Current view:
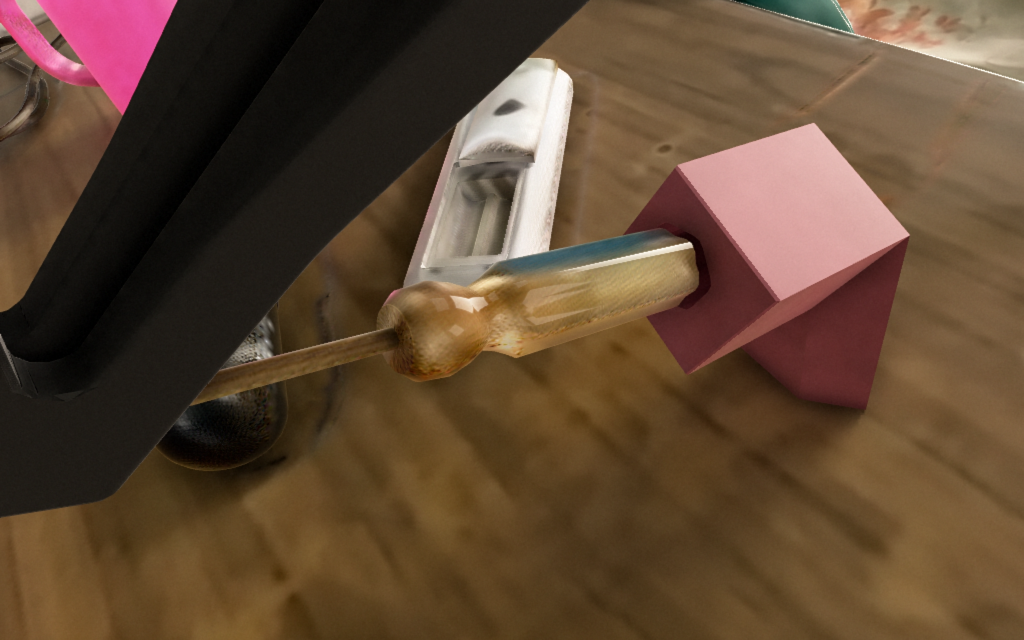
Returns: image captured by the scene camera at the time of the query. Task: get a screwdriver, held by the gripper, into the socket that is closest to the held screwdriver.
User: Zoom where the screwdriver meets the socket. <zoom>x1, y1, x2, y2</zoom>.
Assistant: <zoom>420, 40, 840, 460</zoom>
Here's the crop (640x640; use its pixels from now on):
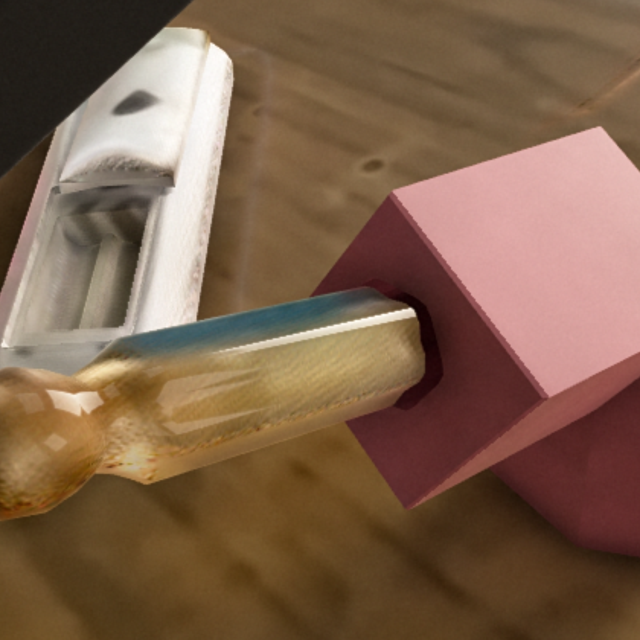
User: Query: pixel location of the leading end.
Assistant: [392, 343]
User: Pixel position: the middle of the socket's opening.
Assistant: [388, 344]
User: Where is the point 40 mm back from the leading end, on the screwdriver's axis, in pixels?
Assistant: [114, 416]
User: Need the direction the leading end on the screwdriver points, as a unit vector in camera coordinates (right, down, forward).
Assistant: [0.77, -0.21, 0.60]
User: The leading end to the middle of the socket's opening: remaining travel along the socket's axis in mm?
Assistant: 1.5 mm
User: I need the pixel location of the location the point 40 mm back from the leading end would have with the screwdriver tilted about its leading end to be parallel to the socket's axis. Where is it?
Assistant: [102, 463]
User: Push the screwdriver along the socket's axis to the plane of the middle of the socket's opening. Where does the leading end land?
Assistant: [401, 339]
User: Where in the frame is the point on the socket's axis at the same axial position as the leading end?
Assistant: [379, 348]
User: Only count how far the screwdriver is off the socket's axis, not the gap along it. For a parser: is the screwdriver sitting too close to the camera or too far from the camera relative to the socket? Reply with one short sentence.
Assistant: It is too close to the camera.
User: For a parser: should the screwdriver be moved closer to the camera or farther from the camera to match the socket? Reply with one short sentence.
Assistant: It should be moved farther from the camera.
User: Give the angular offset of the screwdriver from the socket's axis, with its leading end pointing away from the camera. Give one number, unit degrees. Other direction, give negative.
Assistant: +7
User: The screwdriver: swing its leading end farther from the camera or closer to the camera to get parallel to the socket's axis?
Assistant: closer
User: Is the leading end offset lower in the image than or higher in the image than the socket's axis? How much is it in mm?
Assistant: higher, 0.1 mm
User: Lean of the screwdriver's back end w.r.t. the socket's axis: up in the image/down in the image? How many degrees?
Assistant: up, 5°
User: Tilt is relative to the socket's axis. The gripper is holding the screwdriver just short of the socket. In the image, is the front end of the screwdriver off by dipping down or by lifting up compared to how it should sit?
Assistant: down
